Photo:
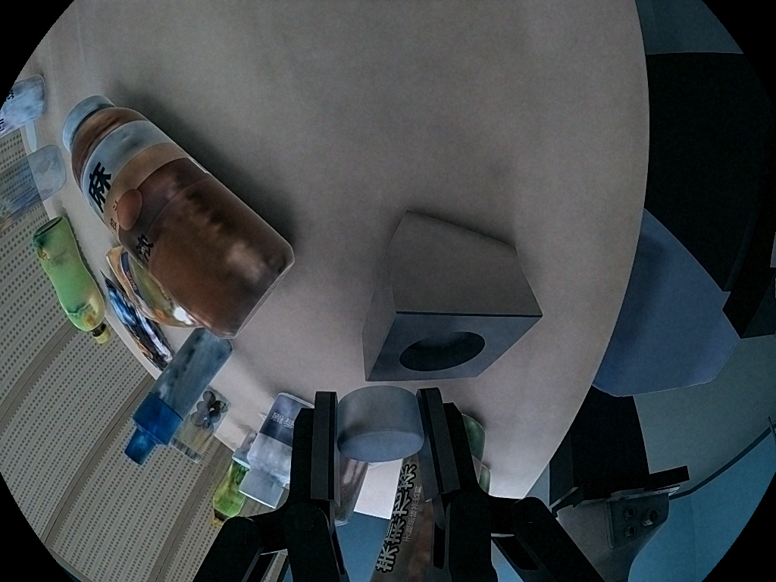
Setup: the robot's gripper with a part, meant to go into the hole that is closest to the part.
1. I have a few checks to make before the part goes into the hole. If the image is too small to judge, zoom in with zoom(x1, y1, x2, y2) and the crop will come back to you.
zoom(220, 232, 570, 582)
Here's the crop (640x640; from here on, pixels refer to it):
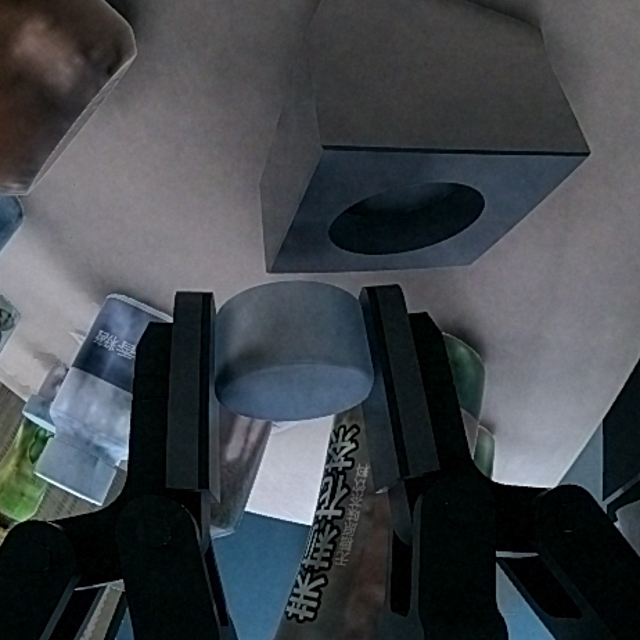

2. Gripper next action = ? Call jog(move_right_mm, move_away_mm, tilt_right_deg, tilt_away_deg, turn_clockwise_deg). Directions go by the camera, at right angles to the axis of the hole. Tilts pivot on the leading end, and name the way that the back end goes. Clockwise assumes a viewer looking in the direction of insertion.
jog(26.9, -1.6, -1, 15, 0)

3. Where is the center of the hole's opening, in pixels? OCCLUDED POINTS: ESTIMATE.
[407, 223]

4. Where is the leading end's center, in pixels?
[289, 319]

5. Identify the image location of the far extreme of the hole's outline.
[404, 252]

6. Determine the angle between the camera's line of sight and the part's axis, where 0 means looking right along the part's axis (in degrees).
59°

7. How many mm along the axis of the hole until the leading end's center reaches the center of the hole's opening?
16.4 mm

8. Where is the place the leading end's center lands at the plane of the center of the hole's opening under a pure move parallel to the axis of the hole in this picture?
[282, 245]

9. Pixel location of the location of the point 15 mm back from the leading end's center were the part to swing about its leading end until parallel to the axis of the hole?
[296, 391]
